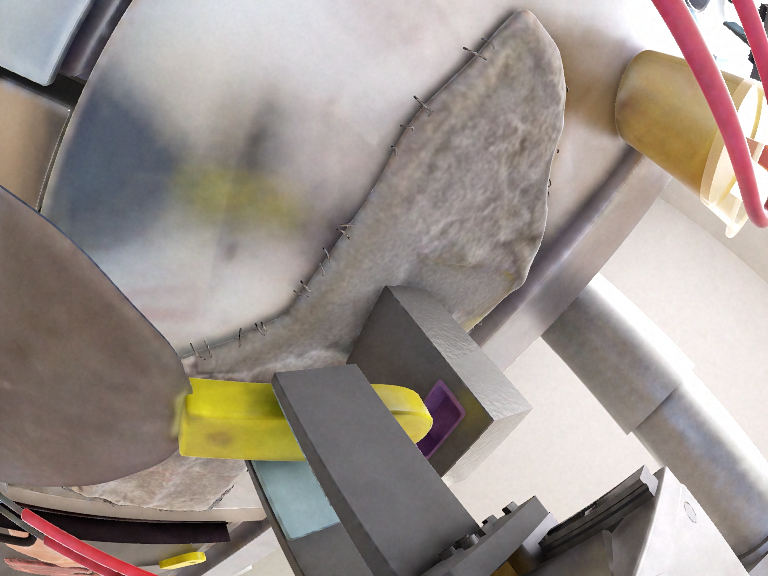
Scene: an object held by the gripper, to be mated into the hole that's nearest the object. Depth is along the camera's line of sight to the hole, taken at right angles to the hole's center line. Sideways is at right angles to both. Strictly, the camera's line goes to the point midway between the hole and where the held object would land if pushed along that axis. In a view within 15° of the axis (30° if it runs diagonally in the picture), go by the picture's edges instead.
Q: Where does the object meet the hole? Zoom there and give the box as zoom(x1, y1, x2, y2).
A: zoom(110, 146, 540, 576)
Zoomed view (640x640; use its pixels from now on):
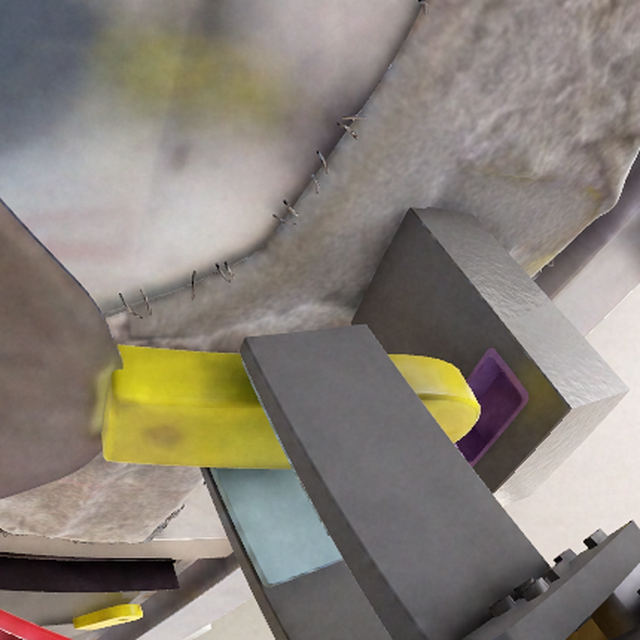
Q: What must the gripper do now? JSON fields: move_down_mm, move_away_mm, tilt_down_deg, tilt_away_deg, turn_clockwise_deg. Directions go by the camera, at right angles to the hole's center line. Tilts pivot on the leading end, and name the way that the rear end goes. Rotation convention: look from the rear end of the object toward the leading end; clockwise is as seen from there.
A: {"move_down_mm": 1.2, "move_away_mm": 7.1, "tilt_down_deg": 6, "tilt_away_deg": 1, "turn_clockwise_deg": -1}
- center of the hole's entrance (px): (479, 411)
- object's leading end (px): (462, 410)
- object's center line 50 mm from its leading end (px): (300, 414)
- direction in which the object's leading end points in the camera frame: [0.80, 0.19, 0.57]
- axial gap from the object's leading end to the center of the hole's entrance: 0.0131 m
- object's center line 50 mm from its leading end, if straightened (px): (301, 437)
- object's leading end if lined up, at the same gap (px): (447, 418)
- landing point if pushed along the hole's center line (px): (494, 404)
